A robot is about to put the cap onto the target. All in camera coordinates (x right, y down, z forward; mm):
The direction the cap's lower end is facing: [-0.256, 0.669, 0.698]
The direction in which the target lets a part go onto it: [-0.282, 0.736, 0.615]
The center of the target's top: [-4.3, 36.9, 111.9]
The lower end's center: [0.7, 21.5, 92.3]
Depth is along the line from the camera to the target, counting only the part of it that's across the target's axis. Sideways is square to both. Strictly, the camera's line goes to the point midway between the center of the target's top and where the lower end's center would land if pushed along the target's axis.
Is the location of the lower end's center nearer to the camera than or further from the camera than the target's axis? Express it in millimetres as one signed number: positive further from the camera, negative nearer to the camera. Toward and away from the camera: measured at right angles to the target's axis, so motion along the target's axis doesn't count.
-5.6

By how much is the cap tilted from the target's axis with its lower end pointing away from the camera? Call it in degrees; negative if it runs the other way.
6

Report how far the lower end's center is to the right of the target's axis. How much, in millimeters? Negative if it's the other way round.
-0.1
